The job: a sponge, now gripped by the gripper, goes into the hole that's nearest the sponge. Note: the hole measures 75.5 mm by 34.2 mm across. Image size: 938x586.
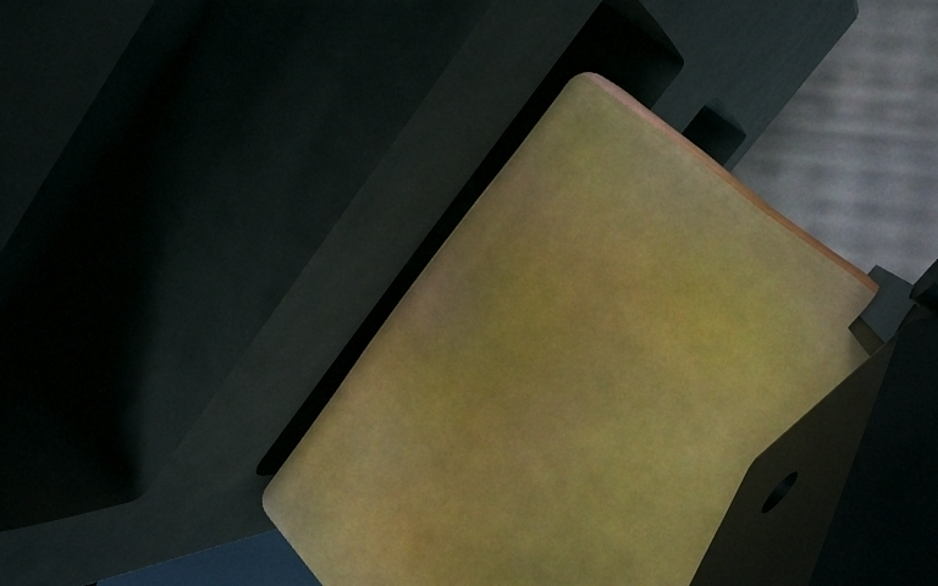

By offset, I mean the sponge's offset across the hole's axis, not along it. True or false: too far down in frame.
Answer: True
